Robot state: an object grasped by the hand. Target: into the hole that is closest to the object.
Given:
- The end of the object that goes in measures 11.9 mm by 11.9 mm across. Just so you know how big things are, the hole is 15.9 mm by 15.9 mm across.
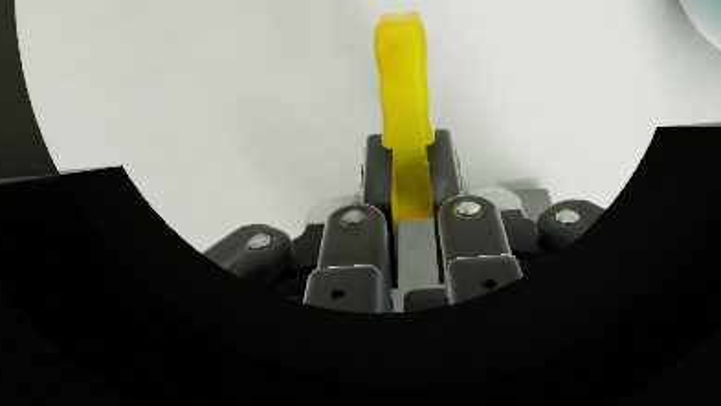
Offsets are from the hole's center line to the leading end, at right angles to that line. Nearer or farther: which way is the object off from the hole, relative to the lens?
Nearer
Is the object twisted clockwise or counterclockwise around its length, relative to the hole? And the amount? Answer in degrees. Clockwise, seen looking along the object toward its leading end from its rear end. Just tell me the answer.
1.5° clockwise
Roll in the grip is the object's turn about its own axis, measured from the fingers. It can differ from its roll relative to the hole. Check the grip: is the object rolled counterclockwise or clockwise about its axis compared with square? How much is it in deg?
3.0° clockwise
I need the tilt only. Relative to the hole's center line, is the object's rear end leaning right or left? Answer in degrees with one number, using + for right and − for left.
+0.4
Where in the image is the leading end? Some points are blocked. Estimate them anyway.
(414, 211)
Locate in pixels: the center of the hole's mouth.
(431, 306)
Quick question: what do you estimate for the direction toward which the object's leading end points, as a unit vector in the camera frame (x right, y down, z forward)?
[0.08, 0.91, 0.40]
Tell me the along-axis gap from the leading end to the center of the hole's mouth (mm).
34.5
